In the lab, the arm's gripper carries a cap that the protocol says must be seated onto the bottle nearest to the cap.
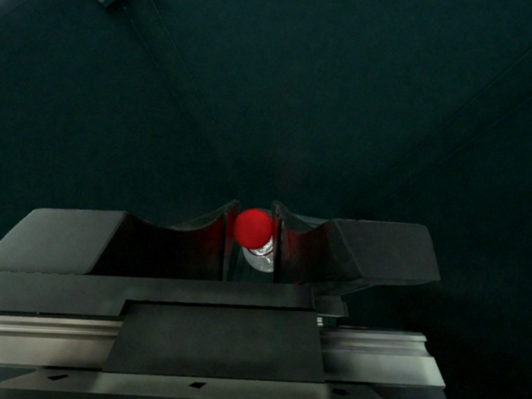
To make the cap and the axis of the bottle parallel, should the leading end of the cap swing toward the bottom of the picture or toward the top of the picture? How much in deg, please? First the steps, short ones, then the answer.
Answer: Leading end at (254, 230)
10 mm back along its center line: (253, 228)
If it were straight, that would be at (251, 227)
The difference has a component of 0.8 px toward the bottom of the picture
At about 1.26 px/mm, that's 0.8 / 1.26 = 0.6 mm
Its tail end leans asin(0.6 / 10) = 3° that way, so its leading end points toward the top of the picture
So: Down, 3°
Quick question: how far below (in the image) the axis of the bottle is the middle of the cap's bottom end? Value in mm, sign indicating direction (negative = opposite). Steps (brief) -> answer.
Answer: Leading end at (254, 230), bottle at (258, 236)
Gap along the axis ≈ 3.2 mm
Pushed straight on, it lands at (254, 231)
Its miss has a component of 5.7 px toward the top of the picture
Scale that way ≈ 1.17 px/mm
Offset = 5.7 / 1.17 = 4.9 mm
So: -4.9
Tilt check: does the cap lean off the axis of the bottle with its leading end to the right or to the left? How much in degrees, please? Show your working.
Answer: Leading end at (254, 230)
10 mm back along its center line: (253, 228)
If it were straight, that would be at (251, 227)
The difference has a component of 1.2 px to the right
At about 1.24 px/mm, that's 1.2 / 1.24 = 1.0 mm
Its tail end leans asin(1.0 / 10) = 6° that way, so its leading end points to the left
So: Left, 6°
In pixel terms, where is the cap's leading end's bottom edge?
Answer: (253, 249)
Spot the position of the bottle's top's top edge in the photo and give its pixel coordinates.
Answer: (258, 222)
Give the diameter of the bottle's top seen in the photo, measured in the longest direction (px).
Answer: 30 px
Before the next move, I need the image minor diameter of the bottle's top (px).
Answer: 28 px
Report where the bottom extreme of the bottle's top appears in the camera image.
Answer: (258, 252)
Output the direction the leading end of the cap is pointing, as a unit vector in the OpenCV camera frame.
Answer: [0.01, 0.31, 0.95]
